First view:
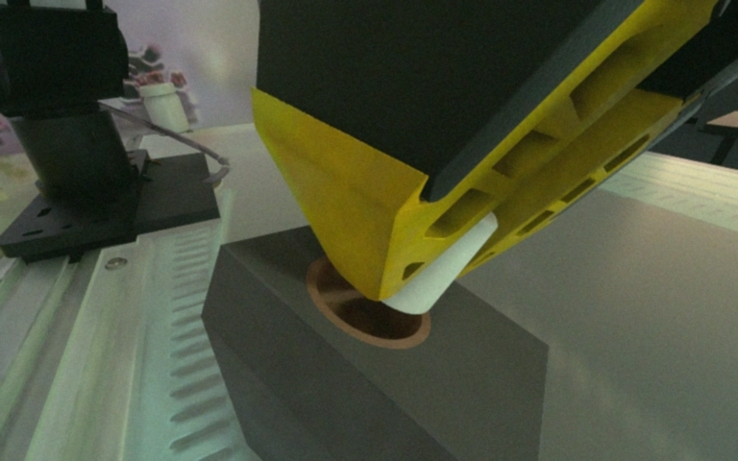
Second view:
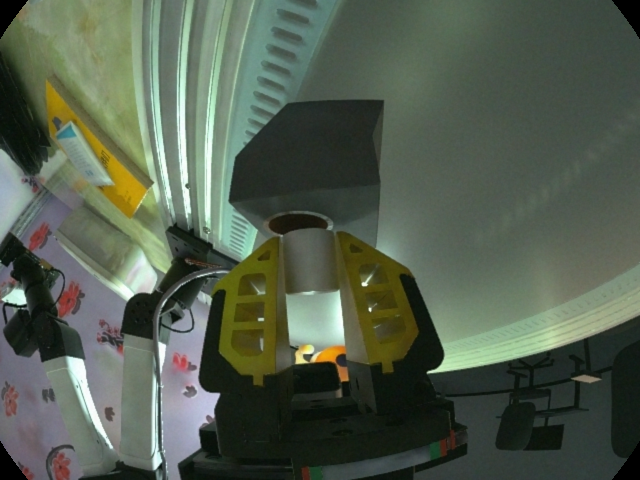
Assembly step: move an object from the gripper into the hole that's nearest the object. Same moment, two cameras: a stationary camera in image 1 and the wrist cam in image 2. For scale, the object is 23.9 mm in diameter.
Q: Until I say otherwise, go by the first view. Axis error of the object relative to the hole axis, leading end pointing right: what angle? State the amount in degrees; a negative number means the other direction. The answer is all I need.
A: -6.1

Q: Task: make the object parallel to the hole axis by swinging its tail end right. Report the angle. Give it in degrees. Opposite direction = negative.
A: -6.1

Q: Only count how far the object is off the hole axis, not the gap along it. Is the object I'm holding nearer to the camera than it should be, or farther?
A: It's farther than it should be.

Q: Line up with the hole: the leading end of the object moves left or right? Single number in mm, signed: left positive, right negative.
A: 2.2

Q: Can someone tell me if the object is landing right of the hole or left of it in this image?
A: It's landing right of it.
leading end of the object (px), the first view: (391, 276)
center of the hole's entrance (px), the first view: (370, 294)
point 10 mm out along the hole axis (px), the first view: (388, 262)
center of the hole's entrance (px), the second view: (298, 226)
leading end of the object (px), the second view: (308, 236)
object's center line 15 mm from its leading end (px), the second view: (310, 268)
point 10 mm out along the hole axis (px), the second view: (298, 246)
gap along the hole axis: 5.0 mm
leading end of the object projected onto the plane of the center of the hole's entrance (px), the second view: (308, 226)
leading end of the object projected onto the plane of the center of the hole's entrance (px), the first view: (382, 291)
